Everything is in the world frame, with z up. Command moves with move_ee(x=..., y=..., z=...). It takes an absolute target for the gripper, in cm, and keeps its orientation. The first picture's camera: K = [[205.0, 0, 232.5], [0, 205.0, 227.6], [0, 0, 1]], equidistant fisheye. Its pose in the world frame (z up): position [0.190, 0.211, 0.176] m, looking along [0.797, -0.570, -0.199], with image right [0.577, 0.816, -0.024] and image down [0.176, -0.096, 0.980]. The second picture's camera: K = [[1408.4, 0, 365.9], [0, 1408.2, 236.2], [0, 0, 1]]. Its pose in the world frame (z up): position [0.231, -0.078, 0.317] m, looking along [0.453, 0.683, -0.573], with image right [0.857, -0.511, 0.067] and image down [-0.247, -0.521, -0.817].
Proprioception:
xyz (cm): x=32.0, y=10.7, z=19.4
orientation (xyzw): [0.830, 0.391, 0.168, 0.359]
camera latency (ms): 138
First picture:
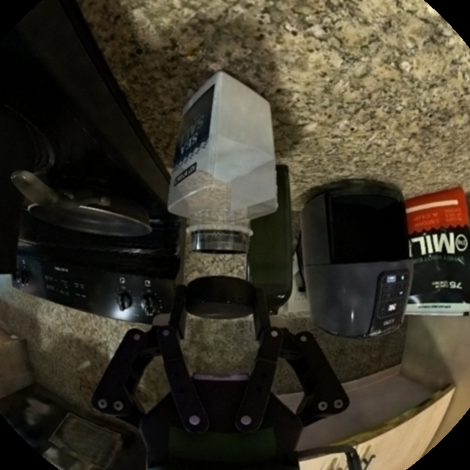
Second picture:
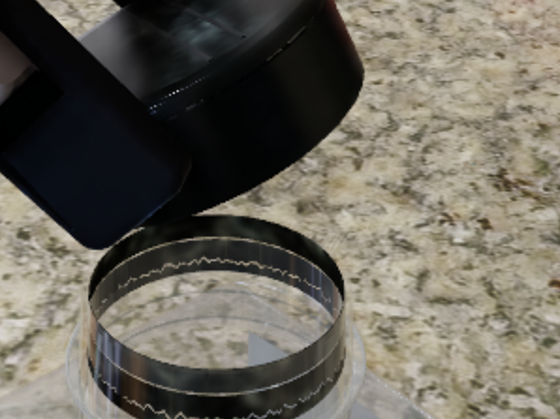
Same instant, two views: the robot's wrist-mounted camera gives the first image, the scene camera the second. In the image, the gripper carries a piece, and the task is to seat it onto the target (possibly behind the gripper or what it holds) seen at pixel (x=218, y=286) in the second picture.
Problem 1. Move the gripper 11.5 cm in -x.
move_ee(x=20.5, y=10.7, z=19.4)

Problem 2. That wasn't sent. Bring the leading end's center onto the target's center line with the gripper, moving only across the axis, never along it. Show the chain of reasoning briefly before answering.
Now at x=32.0, y=10.7, z=19.4
Move by x=-0.1, y=-0.2, z=0.0
x: 32.0 - 0.1 = 31.9
y: 10.7 - 0.2 = 10.5
z: 19.4 + 0.0 = 19.4
Answer: move_ee(x=31.9, y=10.5, z=19.4)
